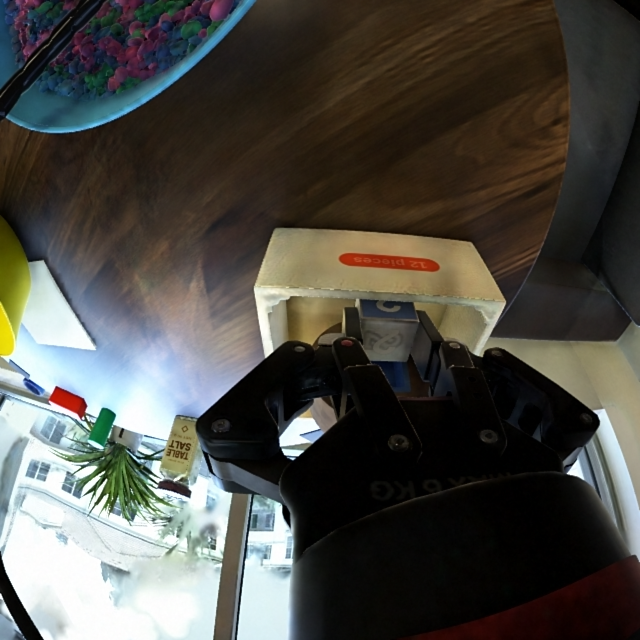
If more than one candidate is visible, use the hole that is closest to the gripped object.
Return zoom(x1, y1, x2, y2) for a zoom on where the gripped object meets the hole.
zoom(310, 290, 440, 420)
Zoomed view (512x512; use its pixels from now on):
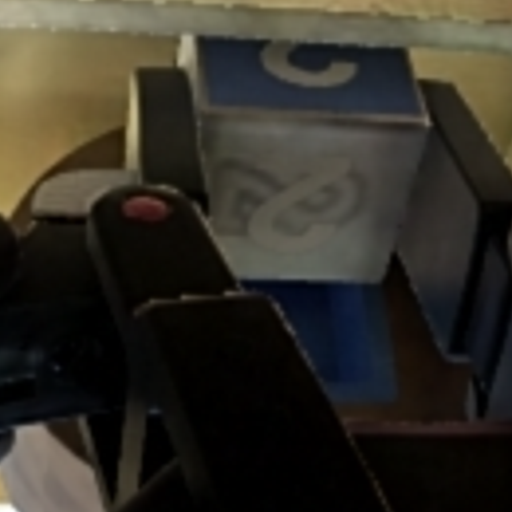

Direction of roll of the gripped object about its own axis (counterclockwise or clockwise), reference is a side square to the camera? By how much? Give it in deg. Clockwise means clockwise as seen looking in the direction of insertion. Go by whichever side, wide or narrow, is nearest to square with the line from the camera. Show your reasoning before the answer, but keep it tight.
Across its leading end, its midline runs from (170, 205) to (368, 213)
Square to the camera, that would run from (172, 188) to (369, 229)
So it's rolled about 14° counterclockwise
=> counterclockwise, 14°

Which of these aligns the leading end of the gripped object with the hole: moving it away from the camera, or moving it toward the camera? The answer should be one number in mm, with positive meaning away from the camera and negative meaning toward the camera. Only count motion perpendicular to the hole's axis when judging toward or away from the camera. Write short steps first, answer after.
Leading end at (270, 209), hole at (251, 288)
Gap along the axis ≈ 2.7 mm
Pushed straight in, it lands at (268, 221)
Its miss has a component of 68.9 px away from the camera
Scale that way ≈ 5.28 px/mm
Offset = 68.9 / 5.28 = 13.0 mm
=> -13.0

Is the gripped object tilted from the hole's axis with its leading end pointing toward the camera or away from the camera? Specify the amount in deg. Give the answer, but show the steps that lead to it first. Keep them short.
Leading end at (270, 209)
20 mm back along its center line: (292, 102)
If it were straight, that would be at (292, 110)
The difference has a component of 8.0 px away from the camera
At about 5.01 px/mm, that's 8.0 / 5.01 = 1.6 mm
Its back end leans asin(1.6 / 20) = 5° that way, so its leading end points toward the camera
=> toward, 5°

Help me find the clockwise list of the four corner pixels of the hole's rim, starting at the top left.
(137, 199), (349, 208), (375, 384), (137, 378)

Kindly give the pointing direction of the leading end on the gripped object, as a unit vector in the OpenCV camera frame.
[-0.03, 0.77, 0.64]

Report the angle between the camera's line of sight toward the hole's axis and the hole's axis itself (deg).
39°
